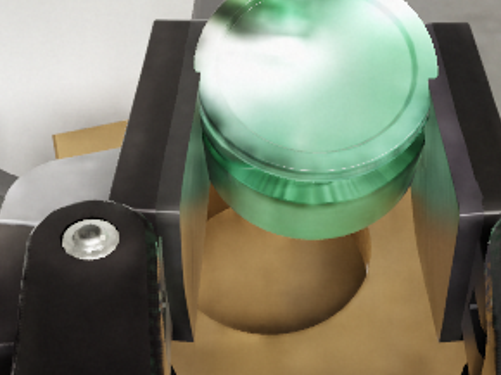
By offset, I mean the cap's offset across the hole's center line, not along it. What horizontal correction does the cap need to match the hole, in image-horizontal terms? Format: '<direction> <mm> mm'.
left 6 mm

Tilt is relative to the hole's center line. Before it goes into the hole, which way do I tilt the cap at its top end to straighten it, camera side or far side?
Far side
